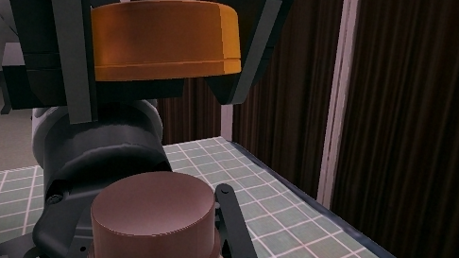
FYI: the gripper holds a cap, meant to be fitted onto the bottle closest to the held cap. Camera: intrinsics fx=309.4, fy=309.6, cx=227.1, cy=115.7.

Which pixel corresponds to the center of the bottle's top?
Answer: (155, 197)
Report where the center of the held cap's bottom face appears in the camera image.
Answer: (169, 75)
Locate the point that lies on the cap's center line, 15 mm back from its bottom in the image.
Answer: (164, 18)
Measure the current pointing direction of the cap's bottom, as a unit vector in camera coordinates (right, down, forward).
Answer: [0.05, 0.98, 0.18]
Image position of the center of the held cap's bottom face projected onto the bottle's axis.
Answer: (150, 78)
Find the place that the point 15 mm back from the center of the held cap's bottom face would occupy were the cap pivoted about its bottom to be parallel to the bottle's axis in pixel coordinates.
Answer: (167, 18)
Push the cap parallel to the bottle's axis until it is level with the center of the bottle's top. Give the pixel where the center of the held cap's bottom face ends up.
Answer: (172, 186)
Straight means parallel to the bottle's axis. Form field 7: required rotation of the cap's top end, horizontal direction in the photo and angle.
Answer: Right, 3°
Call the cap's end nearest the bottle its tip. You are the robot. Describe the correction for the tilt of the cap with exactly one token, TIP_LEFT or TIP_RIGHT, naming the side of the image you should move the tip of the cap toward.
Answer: TIP_LEFT
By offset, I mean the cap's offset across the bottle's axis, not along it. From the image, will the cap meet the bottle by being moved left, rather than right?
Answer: Yes
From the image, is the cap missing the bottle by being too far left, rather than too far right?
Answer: No
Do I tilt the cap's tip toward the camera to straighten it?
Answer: No.
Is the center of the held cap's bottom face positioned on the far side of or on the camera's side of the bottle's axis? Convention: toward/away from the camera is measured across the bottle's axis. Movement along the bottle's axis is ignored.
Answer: Far side
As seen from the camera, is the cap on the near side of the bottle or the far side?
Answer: far
